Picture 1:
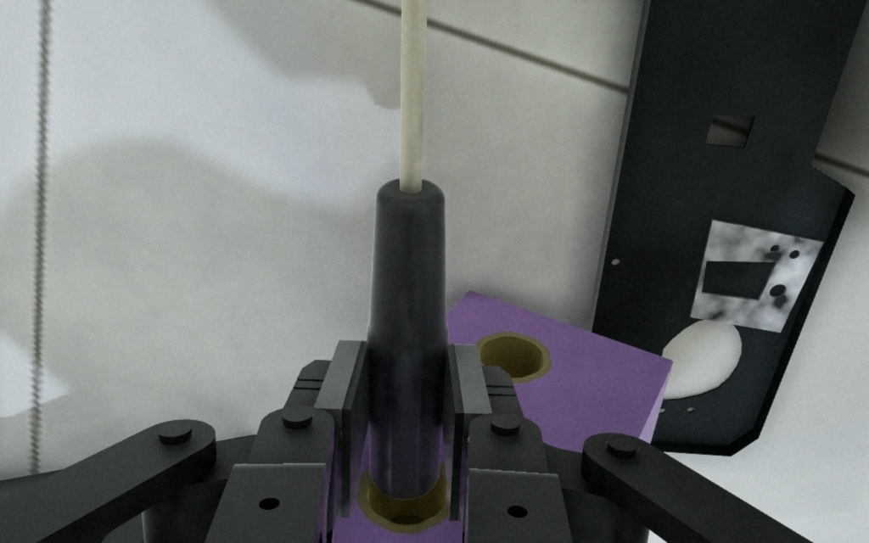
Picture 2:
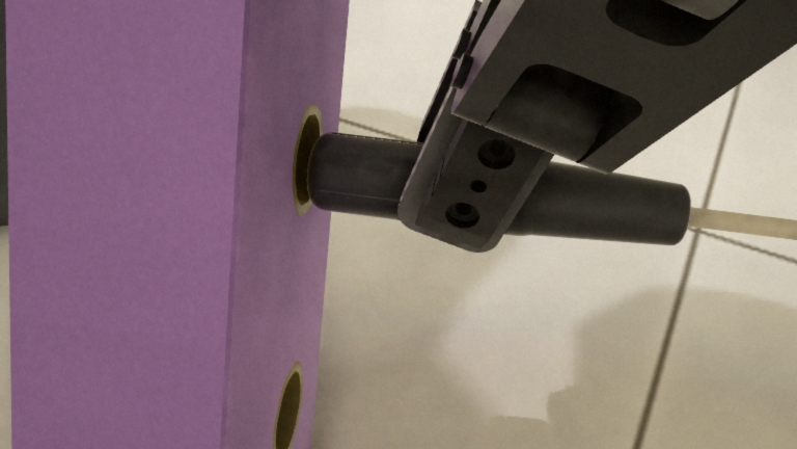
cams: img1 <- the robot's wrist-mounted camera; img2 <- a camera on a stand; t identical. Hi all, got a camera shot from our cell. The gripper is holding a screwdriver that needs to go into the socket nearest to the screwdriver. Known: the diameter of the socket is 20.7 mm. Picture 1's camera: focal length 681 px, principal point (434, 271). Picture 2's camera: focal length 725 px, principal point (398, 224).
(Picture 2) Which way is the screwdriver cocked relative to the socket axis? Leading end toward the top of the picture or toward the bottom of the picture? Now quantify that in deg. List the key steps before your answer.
Leading end at (313, 169)
50 mm back along its center line: (533, 197)
If it were straight, that would be at (533, 197)
The difference has a component of 0.1 px toward the top of the picture
At about 4.55 px/mm, that's 0.1 / 4.55 = 0.0 mm
Its tail end leans asin(0.0 / 50) = 0° that way
So: 0 degrees
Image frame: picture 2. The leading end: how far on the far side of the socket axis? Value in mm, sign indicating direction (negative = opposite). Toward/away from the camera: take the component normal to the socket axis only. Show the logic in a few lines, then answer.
Picture 2: leading end at (313, 169), socket at (308, 159)
Picture 1: leading end at (404, 477), socket at (407, 490)
Let g be the gap along the axis, d the offset away from picture 2's camera, and s the offset downward in picture 2
s ≈ 2.0 mm
In picture 2 it looks 1.4 mm out along the axis: 0.97 g + 0.24 d = 1.4
In picture 1 it looks -0.7 mm across the axis (right is positive): -0.76 d + 0.65 s = -0.7
Solving: g = 0.8 mm, d = 2.6 mm
So: 2.6
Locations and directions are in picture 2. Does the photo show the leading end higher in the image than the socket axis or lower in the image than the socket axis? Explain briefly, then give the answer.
Leading end at (313, 169), socket at (308, 159)
Gap along the axis ≈ 0.8 mm
Pushed straight in, it lands at (310, 168)
Its miss has a component of 8.6 px toward the bottom of the picture
Scale that way ≈ 4.43 px/mm
Offset = 8.6 / 4.43 = 1.9 mm
So: Lower
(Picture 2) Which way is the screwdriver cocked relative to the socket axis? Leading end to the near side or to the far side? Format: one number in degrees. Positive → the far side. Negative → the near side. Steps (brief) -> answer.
If it were straight, the screwdriver would be seen about 76° from end-on
It's seen about 76° from end-on
Its tail end leans 76 - 76 = 0°
So: 0
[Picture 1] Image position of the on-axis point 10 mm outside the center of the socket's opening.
(407, 462)
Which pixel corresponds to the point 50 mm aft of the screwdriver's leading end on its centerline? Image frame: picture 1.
(407, 322)
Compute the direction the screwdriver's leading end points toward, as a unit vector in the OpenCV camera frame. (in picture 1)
[-0.04, 0.84, 0.54]
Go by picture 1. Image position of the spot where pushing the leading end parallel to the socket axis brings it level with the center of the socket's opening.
(404, 480)
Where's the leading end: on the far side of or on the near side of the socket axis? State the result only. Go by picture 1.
Far side
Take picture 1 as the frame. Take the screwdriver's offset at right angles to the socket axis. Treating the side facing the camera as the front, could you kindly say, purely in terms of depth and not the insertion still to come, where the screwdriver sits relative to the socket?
Behind it
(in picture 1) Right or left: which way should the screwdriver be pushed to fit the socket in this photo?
It should be pushed to the right.
